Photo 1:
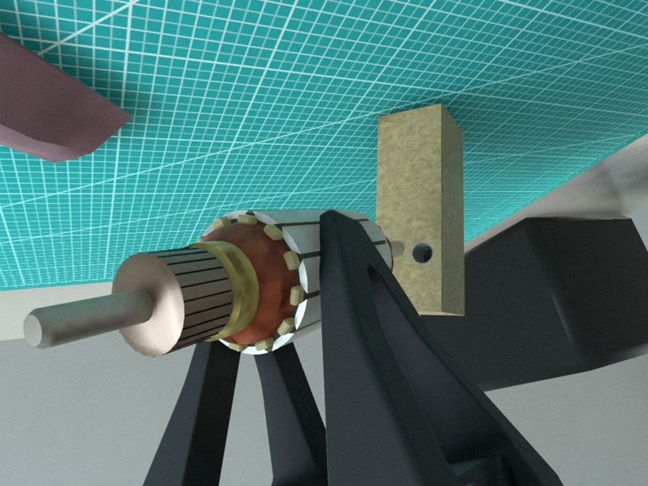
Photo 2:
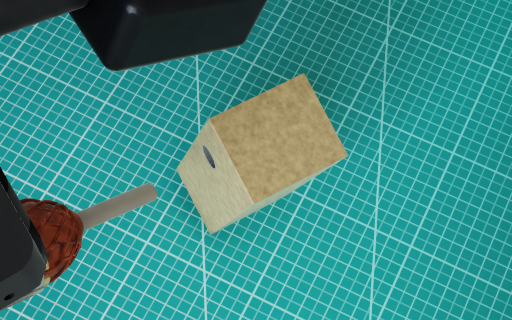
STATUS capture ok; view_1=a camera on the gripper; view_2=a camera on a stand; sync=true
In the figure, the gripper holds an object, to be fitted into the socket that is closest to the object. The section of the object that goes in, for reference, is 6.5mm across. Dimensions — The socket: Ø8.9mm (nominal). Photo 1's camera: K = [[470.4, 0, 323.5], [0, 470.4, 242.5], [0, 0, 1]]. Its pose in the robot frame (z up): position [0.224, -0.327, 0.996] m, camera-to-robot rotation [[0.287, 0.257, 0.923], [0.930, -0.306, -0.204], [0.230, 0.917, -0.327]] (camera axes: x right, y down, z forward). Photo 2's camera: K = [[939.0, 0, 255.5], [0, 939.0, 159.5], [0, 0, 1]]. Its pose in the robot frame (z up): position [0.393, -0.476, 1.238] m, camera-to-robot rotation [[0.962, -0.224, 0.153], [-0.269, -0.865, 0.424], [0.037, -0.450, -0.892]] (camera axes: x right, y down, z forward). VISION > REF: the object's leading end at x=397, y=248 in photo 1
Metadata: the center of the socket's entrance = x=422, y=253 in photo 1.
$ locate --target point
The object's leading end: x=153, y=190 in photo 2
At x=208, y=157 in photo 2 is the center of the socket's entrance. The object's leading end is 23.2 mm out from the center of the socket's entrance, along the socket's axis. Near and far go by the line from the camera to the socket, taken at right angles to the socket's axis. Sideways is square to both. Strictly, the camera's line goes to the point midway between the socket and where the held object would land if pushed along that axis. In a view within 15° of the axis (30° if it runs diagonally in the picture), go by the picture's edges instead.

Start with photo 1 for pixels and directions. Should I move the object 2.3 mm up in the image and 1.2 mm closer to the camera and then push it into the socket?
No. Tilt the object's rear end 12° up in the image and 8° farther from the camera, pivoting on its leading end. Then make that move, and push it straight in.
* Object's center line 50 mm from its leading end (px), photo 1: x=341, y=260
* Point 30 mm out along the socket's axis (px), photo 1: x=395, y=241
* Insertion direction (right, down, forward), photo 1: [0.51, 0.17, 0.84]
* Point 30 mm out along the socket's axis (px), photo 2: x=132, y=194
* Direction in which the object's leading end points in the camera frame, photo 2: [0.81, -0.35, 0.48]
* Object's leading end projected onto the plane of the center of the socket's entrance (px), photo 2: x=212, y=161
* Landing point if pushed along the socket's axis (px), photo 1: x=417, y=256
